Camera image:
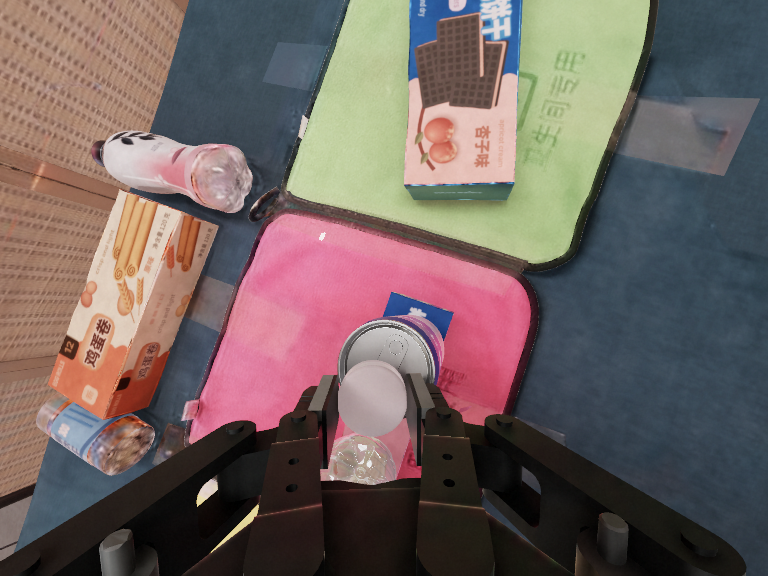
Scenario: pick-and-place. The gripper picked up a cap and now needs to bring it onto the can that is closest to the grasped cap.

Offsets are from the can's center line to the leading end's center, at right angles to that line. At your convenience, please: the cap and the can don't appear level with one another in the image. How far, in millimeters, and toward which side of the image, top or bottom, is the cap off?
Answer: Toward the bottom, 10.6 mm

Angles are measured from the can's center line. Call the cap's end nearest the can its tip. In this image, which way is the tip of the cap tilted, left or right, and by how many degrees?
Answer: Left, 13 degrees

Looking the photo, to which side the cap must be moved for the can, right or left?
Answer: Right

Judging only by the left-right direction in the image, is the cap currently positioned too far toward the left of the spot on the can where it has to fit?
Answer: Yes
